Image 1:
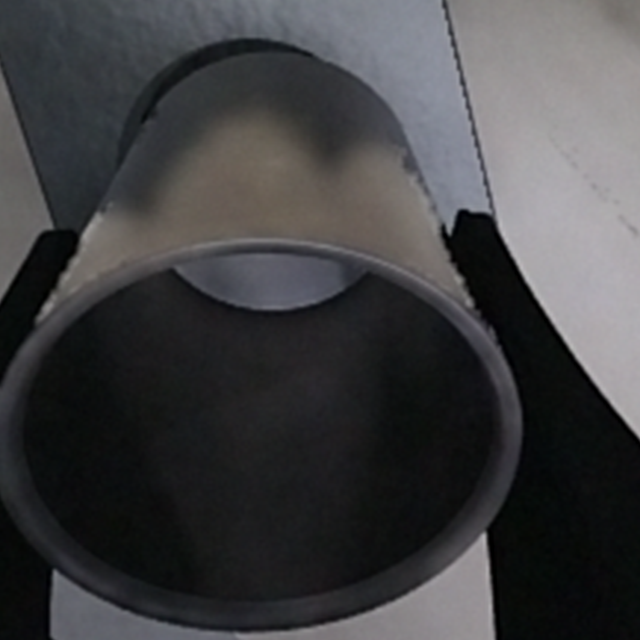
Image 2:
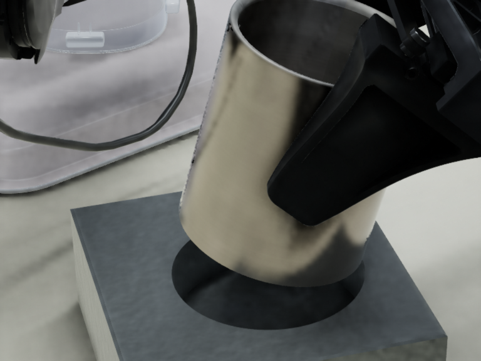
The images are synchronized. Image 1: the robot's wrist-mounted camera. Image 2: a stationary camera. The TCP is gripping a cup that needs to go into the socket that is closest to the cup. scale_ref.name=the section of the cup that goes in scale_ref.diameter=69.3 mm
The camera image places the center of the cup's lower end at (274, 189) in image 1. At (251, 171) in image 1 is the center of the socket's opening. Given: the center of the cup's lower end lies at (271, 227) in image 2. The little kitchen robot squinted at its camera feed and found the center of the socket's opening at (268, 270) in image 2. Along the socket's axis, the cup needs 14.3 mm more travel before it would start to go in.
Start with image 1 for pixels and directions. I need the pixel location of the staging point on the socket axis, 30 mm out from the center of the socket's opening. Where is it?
(243, 198)
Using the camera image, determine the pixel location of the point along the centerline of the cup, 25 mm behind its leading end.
(272, 243)
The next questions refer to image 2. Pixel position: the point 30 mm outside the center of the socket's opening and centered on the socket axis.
(267, 201)
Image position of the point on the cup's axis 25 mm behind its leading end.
(289, 170)
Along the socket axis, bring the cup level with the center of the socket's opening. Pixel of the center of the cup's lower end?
(272, 259)
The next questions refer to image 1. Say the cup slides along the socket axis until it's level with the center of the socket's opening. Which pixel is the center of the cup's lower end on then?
(275, 177)
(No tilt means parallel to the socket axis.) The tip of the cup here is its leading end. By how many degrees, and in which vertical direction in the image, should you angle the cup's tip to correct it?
15° down
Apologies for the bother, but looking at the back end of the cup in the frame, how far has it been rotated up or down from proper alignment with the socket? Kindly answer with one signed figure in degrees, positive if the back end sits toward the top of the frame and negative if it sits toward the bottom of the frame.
-15°
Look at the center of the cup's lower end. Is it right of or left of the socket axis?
right
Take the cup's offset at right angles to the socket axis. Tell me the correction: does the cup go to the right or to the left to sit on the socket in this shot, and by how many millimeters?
To the left, 6.5 millimeters
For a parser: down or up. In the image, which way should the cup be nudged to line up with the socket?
up
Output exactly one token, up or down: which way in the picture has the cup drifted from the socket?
down
